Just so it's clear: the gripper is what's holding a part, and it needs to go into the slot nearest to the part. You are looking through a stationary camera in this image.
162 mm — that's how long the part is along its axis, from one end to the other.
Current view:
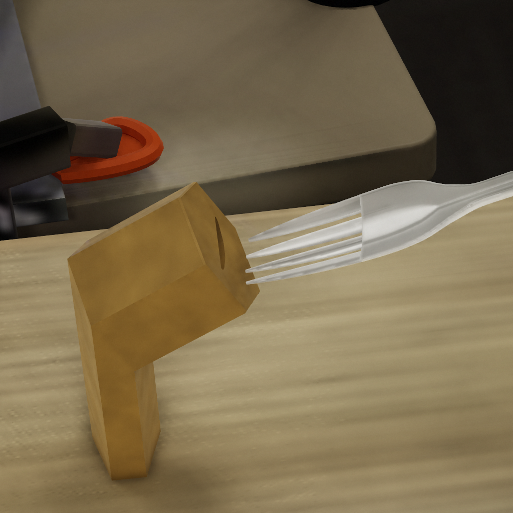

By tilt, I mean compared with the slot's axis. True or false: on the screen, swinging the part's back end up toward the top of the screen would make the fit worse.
False
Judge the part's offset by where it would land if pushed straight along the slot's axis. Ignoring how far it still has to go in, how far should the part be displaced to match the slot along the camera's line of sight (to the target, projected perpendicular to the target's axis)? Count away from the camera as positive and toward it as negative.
+2 mm
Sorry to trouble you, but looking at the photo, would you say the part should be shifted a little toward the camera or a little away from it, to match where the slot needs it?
away
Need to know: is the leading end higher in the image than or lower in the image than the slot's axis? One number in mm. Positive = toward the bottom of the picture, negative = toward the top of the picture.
8
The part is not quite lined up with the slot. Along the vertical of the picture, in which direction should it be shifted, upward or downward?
Upward
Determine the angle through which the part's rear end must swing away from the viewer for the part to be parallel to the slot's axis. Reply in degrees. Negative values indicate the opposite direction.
4
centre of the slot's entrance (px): (221, 245)
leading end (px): (245, 263)
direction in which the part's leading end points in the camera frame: [-0.91, 0.26, 0.33]
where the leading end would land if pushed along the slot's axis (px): (232, 270)
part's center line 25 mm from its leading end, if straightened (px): (321, 222)
